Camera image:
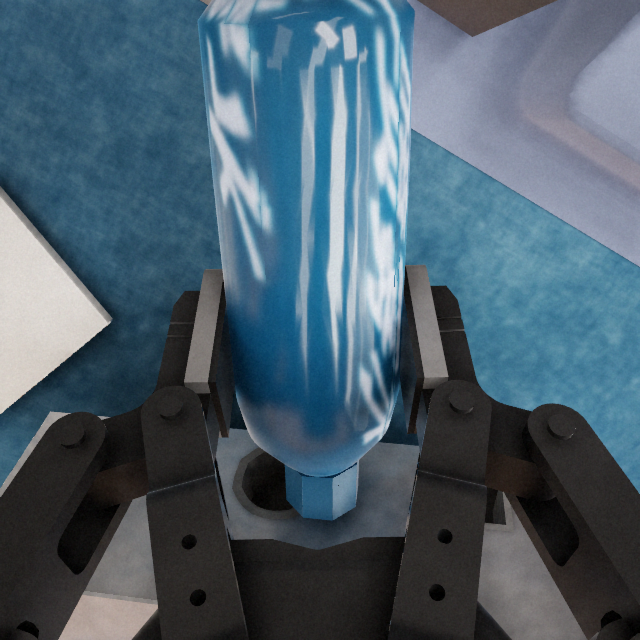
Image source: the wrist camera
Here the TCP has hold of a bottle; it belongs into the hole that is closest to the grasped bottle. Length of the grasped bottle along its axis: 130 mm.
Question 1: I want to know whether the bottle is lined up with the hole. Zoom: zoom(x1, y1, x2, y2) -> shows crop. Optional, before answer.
zoom(110, 280, 470, 640)
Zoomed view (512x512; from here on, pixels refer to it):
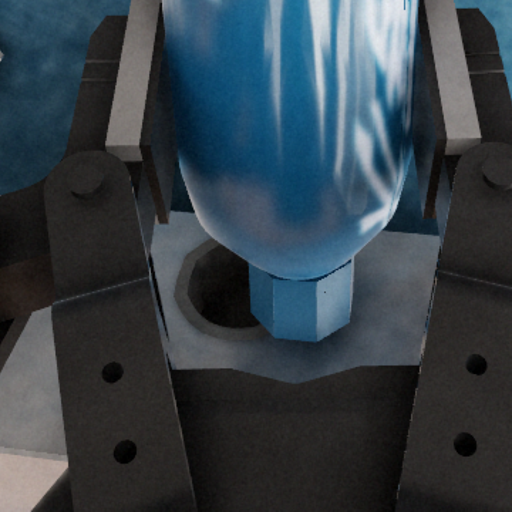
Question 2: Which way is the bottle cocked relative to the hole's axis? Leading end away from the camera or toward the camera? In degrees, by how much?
Toward, 9 degrees
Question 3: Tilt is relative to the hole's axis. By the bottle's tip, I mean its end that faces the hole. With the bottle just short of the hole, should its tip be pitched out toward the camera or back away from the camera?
Back away from the camera
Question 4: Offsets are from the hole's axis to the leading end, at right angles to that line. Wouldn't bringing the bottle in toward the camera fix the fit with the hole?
No
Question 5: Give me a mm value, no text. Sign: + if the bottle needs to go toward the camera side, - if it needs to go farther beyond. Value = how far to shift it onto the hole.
-8
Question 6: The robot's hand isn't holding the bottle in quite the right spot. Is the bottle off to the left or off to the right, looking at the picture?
It's off to the right.
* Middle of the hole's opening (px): [241, 281]
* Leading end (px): [302, 303]
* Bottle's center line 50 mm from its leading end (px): [296, 97]
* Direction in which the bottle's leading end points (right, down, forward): [0.02, 0.87, 0.49]
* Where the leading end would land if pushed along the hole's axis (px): [302, 308]
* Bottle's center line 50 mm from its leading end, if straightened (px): [296, 125]
